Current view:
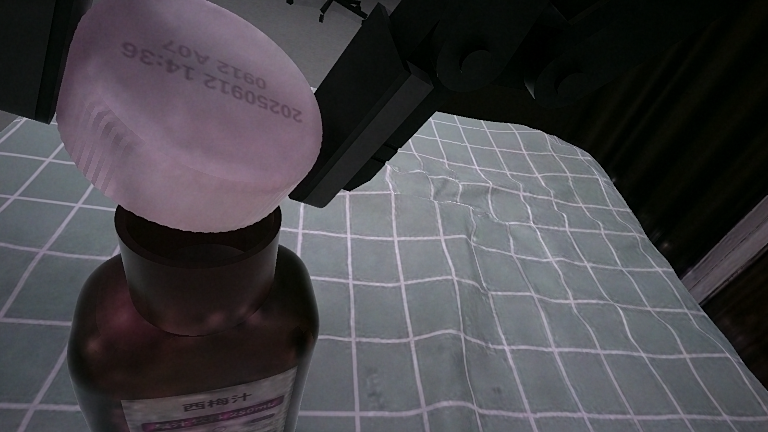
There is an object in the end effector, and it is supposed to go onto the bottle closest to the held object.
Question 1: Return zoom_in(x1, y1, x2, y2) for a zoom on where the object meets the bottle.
zoom_in(0, 0, 360, 360)
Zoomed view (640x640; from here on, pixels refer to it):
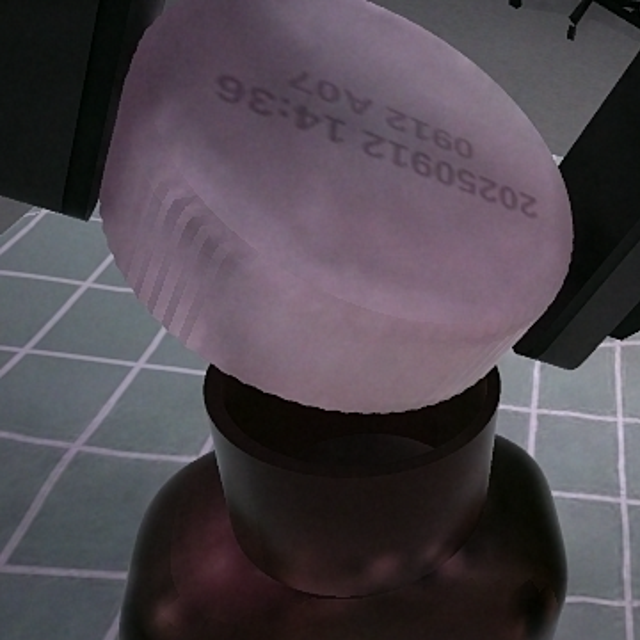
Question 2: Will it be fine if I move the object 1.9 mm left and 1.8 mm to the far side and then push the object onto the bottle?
No. That move goes the wrong way. Swing the object's top 19.2 degrees left and 20.3 degrees to the far side, pivoting on its leading end. Move the object 1.9 mm right and 1.8 mm to the far side. Then slide it straight on.
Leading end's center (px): (340,241)
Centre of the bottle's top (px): (362,377)
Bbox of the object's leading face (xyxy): [96, 85, 515, 416]
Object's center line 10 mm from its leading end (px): (374,183)
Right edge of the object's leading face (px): (514,283)
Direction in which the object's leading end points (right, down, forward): [-0.62, 0.46, 0.64]
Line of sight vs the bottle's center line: 49.1 degrees
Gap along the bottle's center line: 21.0 mm
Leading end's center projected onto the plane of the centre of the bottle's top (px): (346,387)
